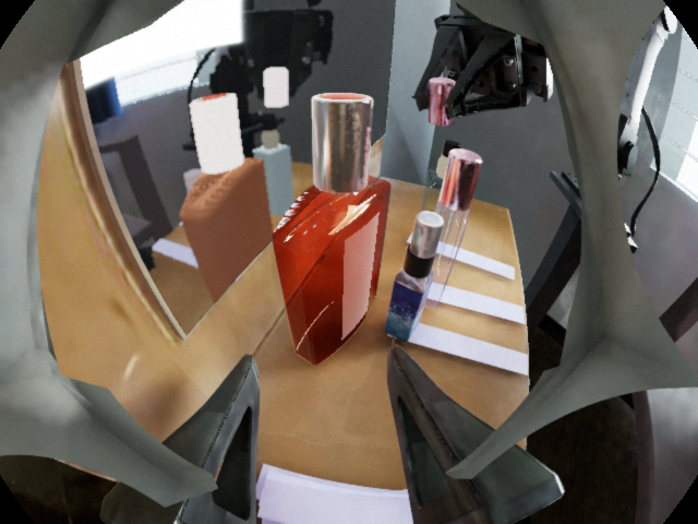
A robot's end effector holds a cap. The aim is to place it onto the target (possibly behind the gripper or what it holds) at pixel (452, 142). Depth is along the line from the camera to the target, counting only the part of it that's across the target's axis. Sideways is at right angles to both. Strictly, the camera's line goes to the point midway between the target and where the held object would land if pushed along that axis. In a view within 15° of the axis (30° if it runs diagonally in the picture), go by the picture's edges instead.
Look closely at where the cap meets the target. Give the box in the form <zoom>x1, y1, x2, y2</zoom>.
<zoom>370, 50, 480, 160</zoom>
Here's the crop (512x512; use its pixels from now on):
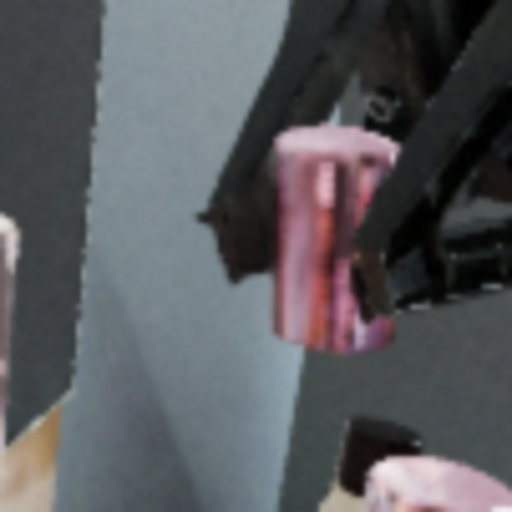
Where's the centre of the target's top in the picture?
(385, 429)
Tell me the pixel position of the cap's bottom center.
(331, 333)
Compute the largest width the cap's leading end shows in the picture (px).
125
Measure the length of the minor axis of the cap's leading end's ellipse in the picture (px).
36
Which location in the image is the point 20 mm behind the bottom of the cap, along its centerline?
(337, 207)
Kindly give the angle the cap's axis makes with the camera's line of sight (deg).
73
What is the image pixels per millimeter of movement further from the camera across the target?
1.5
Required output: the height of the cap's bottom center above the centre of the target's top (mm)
13.7
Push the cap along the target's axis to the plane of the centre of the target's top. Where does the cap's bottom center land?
(317, 416)
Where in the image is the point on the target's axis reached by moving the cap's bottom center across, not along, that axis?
(401, 346)
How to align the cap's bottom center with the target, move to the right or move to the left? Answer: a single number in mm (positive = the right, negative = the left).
10.8
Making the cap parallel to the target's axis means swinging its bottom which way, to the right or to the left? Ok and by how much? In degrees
5 degrees left
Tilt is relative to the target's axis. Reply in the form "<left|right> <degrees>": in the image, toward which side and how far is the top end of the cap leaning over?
left 5
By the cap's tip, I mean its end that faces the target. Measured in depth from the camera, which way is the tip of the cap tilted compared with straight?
Away from the camera
